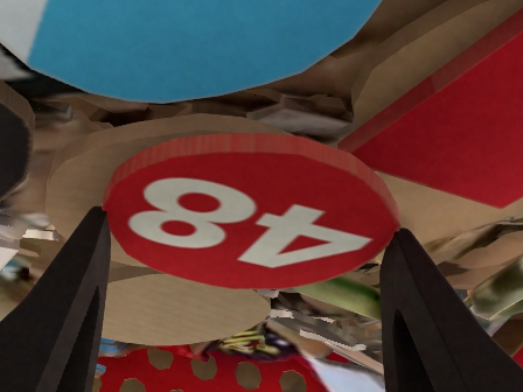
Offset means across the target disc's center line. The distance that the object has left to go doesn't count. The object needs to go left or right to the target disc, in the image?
Left
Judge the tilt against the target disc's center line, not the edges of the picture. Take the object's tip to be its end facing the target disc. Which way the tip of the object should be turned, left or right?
It should be turned to the left.
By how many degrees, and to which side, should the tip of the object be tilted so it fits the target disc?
6° to the left
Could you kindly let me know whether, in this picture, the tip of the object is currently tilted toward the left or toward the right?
The tip is tilted toward the right.
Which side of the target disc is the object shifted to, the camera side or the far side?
The camera side, 8.7 mm.
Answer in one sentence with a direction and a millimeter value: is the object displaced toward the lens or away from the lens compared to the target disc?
It is displaced 8.7 mm toward the lens.
